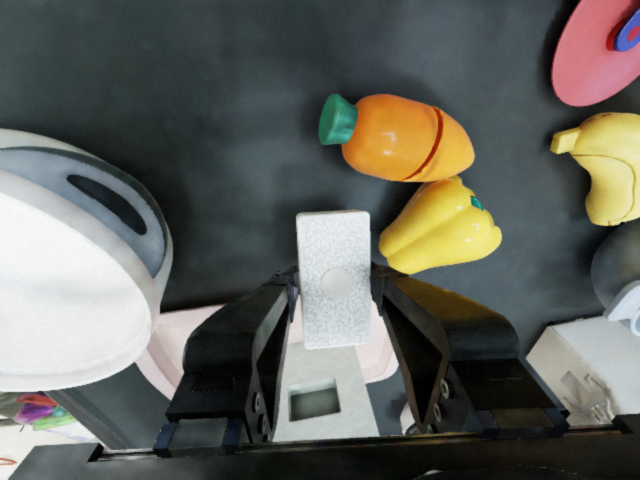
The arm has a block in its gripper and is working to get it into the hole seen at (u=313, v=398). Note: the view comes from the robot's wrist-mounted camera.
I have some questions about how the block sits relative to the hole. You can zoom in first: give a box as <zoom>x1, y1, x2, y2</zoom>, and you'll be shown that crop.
<zoom>180, 120, 540, 480</zoom>
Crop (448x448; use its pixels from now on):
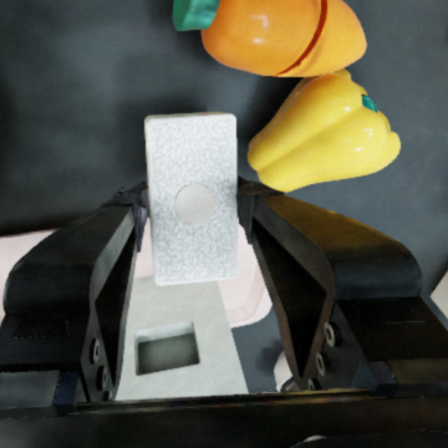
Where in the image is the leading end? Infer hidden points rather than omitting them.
(192, 269)
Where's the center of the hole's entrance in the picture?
(166, 346)
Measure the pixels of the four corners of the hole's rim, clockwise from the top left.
(133, 331), (193, 320), (201, 363), (135, 376)
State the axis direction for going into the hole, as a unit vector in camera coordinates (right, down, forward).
[0.07, 0.81, 0.59]
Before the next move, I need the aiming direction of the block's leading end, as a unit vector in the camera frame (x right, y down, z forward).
[0.05, 0.99, 0.16]
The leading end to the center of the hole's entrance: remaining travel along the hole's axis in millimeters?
72.5 mm
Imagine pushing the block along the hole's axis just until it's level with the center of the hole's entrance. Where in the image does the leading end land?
(197, 341)
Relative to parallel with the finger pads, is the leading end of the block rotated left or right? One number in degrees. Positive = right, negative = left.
+1
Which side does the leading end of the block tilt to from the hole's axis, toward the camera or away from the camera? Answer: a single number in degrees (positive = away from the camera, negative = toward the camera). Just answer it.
-26
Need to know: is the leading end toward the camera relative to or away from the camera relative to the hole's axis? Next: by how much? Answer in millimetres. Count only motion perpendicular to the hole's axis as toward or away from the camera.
Away, 0.4 mm
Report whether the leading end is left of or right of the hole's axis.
Right
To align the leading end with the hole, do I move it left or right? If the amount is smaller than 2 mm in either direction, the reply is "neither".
Left
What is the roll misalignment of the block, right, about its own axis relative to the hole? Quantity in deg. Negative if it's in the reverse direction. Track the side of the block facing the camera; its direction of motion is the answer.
0
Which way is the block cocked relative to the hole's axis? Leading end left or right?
Left
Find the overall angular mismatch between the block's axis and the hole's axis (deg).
27 deg
